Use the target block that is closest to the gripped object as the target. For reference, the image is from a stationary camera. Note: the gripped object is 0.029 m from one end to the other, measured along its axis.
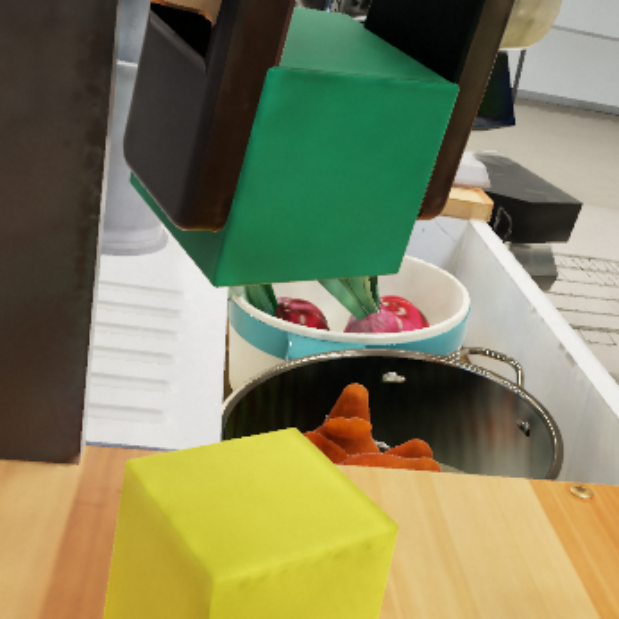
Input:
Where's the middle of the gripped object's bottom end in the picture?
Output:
(263, 229)
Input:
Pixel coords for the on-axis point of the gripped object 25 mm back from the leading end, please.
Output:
(307, 65)
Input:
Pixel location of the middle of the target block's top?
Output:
(261, 491)
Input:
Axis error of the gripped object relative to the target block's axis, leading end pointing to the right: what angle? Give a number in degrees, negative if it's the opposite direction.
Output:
-5.1
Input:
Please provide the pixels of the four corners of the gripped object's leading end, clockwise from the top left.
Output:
(126, 182), (300, 183), (399, 276), (213, 290)
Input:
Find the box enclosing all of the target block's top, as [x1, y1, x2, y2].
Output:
[122, 424, 402, 580]
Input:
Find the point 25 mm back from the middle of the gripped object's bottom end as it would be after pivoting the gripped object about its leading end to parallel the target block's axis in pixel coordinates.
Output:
(292, 57)
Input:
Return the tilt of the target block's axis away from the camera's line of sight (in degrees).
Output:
57.6 degrees
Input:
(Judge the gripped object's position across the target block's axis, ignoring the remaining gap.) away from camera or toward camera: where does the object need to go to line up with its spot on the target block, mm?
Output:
toward camera, 8.5 mm
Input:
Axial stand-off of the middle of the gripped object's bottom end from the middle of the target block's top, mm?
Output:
36.2 mm
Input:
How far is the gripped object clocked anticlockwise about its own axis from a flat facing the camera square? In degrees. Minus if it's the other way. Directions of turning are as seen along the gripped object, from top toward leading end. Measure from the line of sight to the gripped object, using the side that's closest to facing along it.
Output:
34.1
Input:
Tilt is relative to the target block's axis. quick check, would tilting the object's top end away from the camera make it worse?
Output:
no
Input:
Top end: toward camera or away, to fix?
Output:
away
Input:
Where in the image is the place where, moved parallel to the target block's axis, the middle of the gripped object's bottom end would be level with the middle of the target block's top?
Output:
(224, 454)
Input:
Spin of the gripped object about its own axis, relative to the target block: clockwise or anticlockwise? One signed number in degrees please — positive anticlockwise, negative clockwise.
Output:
0.0
